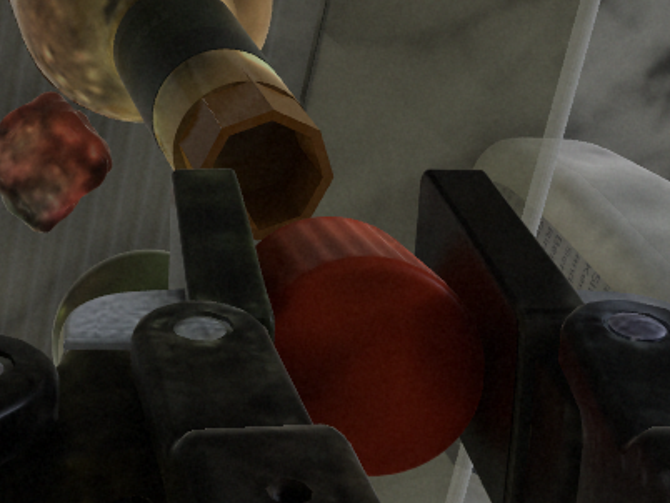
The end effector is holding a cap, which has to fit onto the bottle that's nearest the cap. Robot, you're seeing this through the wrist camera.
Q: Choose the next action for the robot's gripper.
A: Swing the cap's back end 6.3 degrees right and 9.7 degrees down in the image, pivoting on its leading end. Shift the cap 2.4 mm right and 1.0 mm up in the image. Then push it straight on.
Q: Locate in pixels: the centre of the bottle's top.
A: (265, 176)
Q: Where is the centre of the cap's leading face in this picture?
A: (329, 314)
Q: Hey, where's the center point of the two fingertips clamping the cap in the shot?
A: (320, 250)
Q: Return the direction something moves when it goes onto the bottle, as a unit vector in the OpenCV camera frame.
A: [-0.12, -0.29, 0.95]
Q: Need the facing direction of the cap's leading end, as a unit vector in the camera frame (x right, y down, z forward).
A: [-0.01, -0.13, 0.99]
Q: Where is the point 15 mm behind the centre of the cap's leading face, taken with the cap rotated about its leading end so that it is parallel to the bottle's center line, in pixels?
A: (374, 386)
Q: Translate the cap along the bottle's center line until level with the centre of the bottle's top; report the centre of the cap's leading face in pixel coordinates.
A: (247, 184)
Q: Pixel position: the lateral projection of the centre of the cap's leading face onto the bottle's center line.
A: (350, 305)
